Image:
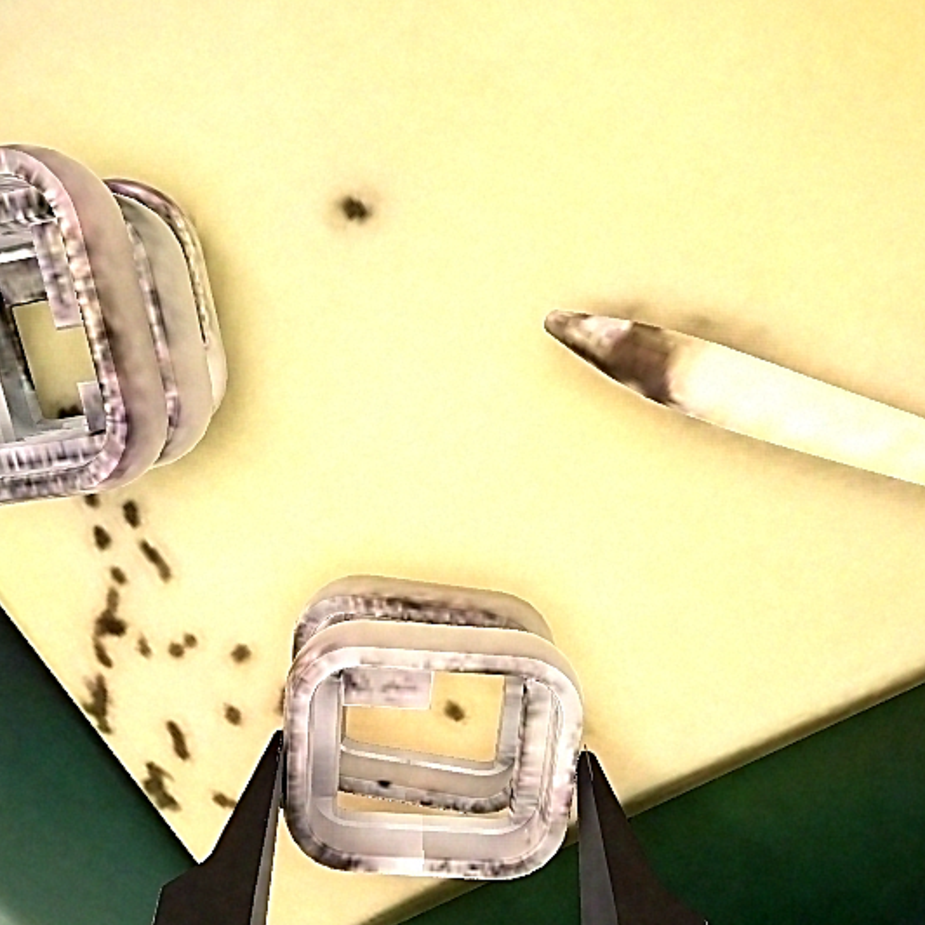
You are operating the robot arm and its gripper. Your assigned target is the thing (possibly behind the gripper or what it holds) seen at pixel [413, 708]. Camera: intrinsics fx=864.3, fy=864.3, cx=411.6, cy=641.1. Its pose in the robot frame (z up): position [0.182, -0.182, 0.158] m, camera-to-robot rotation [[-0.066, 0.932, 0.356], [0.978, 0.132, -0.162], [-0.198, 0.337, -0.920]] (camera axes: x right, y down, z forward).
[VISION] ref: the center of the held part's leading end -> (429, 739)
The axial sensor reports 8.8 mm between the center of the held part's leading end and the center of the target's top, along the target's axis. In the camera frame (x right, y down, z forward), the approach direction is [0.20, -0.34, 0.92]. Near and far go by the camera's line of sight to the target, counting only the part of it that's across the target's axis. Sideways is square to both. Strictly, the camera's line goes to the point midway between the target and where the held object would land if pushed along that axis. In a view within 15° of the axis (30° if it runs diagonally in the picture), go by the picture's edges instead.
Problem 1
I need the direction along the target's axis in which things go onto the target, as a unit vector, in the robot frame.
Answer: [0.00, 0.00, -1.00]
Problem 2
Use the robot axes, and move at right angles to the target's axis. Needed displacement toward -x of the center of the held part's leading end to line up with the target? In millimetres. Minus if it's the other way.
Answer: +1
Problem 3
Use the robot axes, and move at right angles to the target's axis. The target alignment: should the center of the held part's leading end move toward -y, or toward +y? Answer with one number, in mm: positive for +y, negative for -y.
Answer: -5
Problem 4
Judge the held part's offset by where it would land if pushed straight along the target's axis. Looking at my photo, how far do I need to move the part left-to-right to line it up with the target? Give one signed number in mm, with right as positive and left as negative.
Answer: -5 mm
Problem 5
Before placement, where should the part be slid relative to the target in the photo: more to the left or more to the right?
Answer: It should be slid more to the left.
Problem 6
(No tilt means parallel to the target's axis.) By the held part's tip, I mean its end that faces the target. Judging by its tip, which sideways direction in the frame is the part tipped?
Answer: Left
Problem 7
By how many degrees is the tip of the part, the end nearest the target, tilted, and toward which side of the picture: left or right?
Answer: 11° to the left
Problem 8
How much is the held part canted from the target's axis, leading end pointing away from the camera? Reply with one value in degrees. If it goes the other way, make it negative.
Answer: +7
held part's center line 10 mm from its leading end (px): (431, 764)
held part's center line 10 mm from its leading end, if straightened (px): (418, 765)
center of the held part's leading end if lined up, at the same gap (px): (403, 728)
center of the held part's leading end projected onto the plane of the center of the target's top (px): (437, 718)
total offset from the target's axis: 5 mm
